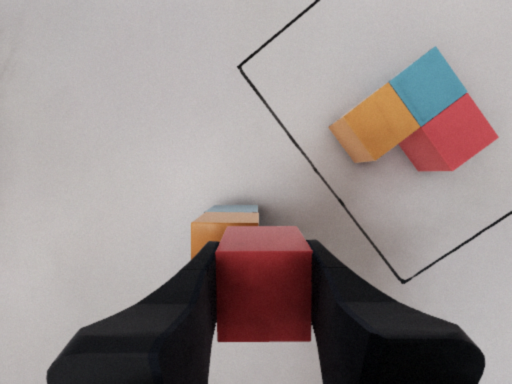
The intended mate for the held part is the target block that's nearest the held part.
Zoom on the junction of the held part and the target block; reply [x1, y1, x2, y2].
[140, 114, 410, 384]
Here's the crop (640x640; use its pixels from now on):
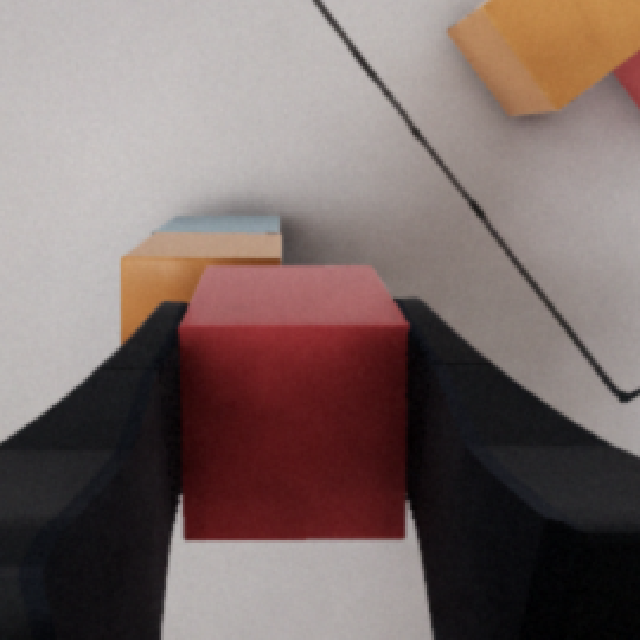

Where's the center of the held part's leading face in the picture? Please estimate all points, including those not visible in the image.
[289, 345]

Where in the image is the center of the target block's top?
[200, 336]

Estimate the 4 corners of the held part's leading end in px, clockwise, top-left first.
[205, 265], [373, 264], [370, 423], [208, 424]

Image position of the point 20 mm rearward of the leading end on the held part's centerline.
[291, 384]

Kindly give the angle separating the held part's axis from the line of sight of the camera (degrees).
22.6

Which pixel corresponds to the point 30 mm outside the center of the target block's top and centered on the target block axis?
[178, 387]

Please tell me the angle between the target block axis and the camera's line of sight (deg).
20.6

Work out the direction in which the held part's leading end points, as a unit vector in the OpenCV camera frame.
[0.00, -0.12, 0.99]

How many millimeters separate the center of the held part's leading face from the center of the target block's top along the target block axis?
3.6 mm

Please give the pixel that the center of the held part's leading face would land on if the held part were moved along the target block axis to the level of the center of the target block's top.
[289, 340]

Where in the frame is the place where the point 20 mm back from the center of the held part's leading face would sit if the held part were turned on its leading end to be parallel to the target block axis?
[290, 379]

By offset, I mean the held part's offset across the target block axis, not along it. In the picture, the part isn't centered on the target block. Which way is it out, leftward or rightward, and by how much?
Rightward, 21.9 mm

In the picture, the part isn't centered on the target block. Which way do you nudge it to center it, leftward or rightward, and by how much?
Leftward, 21.9 mm

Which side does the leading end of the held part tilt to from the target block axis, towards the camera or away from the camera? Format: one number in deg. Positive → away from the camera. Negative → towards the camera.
-2.5
